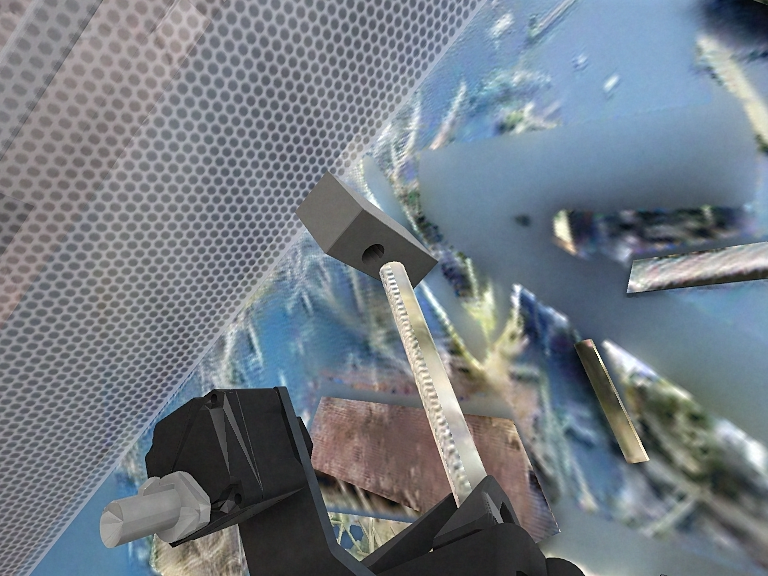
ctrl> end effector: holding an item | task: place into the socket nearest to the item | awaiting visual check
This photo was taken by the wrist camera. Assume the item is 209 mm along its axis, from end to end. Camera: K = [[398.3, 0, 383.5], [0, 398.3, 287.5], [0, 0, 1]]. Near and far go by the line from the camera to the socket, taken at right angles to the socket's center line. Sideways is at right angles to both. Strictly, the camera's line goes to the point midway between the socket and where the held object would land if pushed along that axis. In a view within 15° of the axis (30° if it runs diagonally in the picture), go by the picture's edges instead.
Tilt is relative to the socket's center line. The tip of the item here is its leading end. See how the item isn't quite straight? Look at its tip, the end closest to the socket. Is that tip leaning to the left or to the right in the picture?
Right
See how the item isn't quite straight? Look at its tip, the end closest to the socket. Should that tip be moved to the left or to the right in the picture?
Left
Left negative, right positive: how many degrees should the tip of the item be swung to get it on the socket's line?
-15°
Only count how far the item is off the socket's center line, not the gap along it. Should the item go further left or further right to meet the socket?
left
